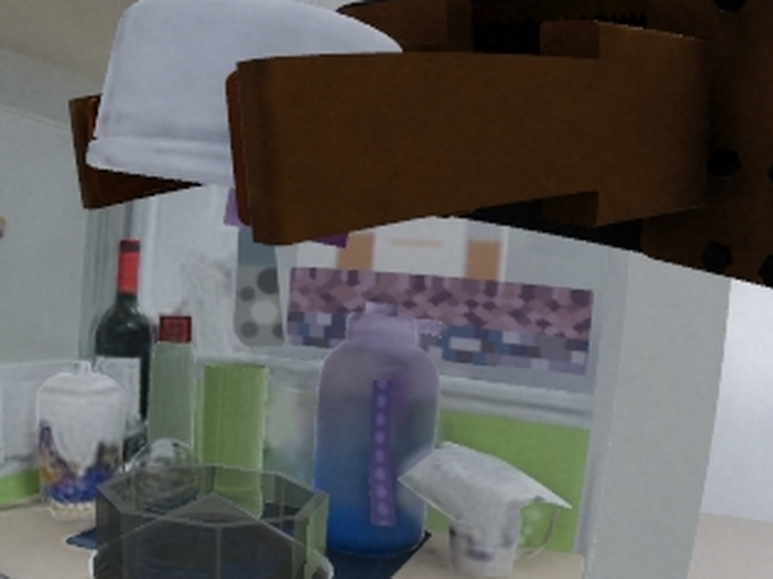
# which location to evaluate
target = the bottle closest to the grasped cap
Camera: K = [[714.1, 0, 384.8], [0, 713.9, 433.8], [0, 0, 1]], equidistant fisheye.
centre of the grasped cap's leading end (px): (236,185)
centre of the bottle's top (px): (213,490)
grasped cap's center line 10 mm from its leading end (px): (254,88)
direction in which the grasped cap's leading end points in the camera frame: [-0.19, 0.94, 0.28]
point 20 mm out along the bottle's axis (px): (223,299)
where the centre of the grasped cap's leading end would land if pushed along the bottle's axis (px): (216,494)
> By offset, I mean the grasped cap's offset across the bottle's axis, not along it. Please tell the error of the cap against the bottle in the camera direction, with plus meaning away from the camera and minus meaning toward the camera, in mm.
-1.7 mm
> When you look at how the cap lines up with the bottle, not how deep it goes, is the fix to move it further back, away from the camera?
Yes
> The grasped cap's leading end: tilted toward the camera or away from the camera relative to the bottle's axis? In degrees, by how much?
8 degrees away
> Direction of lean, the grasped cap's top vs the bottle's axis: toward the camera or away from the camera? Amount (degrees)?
8 degrees toward
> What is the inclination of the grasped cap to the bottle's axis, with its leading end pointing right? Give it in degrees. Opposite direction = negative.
-4
